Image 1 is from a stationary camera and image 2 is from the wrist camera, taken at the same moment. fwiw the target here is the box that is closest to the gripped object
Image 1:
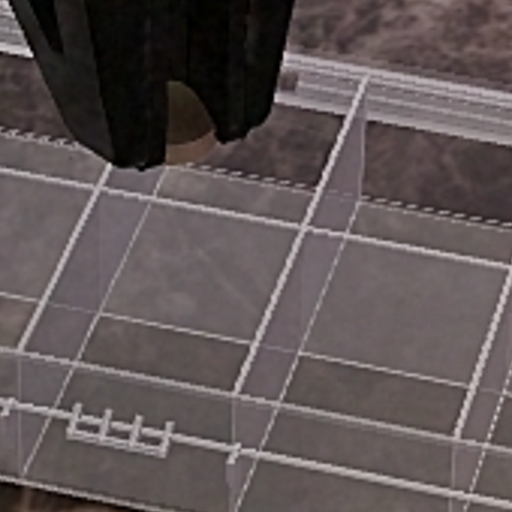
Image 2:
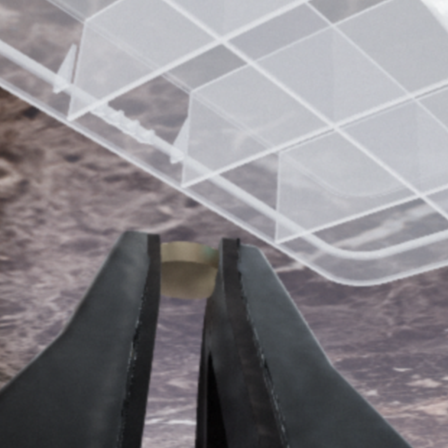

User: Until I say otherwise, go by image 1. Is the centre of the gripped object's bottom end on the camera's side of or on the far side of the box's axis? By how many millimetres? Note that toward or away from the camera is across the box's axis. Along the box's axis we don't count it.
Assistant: 0 mm
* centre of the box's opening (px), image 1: (164, 289)
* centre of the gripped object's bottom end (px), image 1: (164, 143)
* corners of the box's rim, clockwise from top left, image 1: (100, 190), (300, 228), (231, 394), (22, 352)
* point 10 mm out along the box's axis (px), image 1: (165, 221)
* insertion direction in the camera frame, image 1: [-0.03, 0.79, 0.62]
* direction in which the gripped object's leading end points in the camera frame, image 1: [-0.02, 0.79, 0.61]
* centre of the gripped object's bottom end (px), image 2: (186, 252)
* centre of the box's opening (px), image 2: (198, 122)
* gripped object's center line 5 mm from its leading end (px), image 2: (184, 285)
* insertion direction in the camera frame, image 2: [0.06, -0.91, 0.42]
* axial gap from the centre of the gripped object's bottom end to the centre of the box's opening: 21 mm
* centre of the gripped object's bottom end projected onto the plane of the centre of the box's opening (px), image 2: (197, 123)
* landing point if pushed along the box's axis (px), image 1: (162, 290)

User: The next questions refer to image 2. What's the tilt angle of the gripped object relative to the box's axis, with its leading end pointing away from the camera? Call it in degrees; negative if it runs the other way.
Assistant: 1
